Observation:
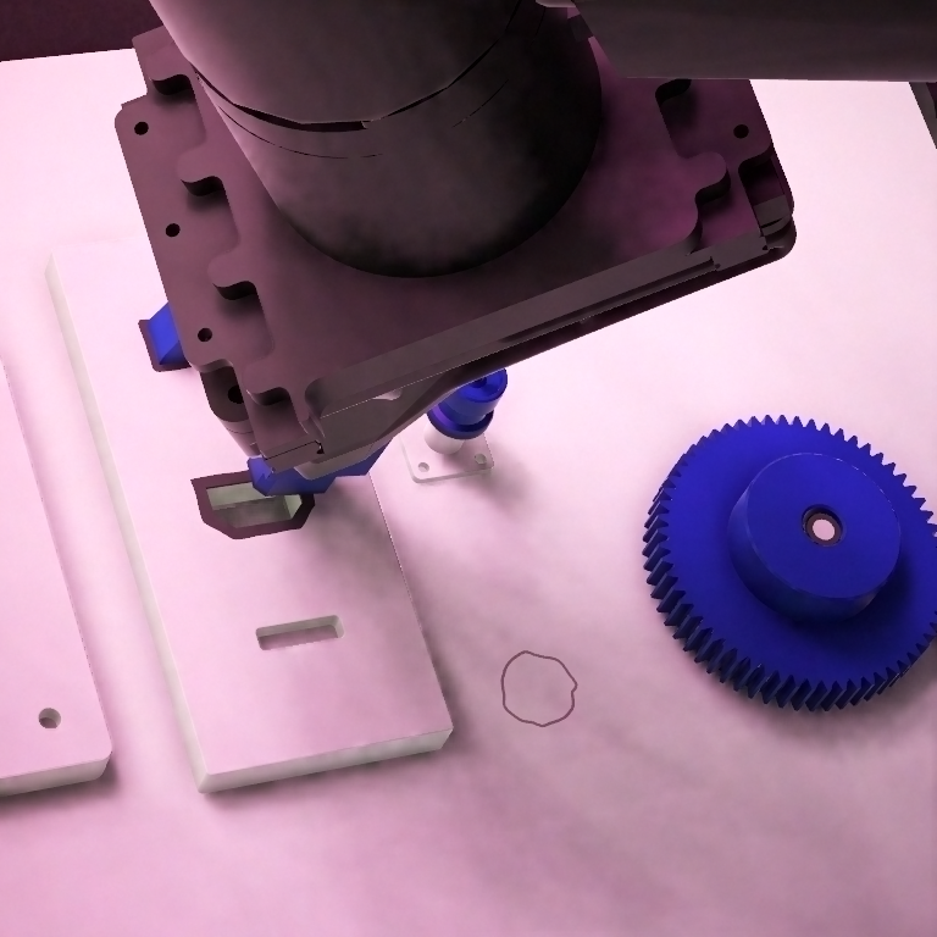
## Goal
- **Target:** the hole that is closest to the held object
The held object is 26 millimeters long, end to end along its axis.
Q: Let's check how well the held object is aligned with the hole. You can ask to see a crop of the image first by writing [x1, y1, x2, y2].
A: [130, 380, 410, 660]
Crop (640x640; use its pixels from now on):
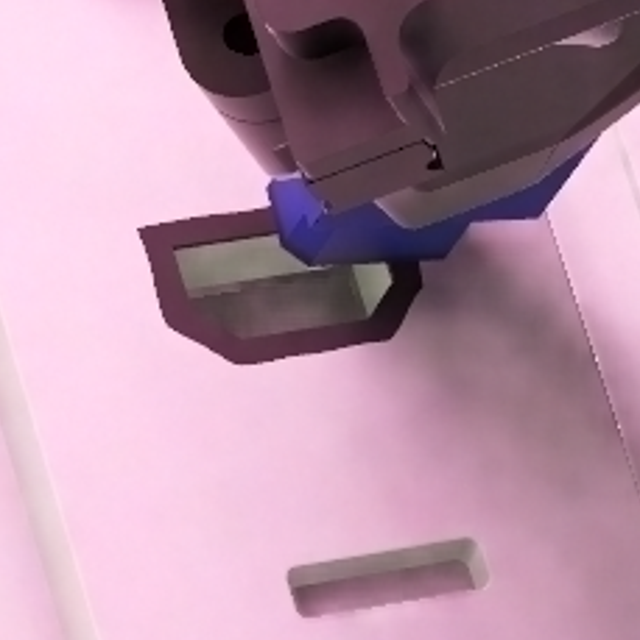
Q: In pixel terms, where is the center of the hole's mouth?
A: [289, 279]
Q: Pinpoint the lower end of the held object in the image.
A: [365, 223]
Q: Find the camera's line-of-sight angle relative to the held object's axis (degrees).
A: 36°
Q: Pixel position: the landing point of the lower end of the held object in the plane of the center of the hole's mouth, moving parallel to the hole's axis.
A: [360, 235]
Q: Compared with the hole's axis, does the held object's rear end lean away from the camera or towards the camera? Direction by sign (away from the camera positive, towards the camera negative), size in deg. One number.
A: 3
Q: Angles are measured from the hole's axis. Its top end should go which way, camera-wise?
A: Toward the camera.
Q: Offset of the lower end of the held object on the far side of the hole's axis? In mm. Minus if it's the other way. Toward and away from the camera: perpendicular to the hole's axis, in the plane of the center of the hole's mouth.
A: 7
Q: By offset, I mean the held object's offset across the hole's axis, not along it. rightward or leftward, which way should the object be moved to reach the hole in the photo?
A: leftward
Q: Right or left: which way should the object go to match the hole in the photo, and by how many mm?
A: Left, 4 mm
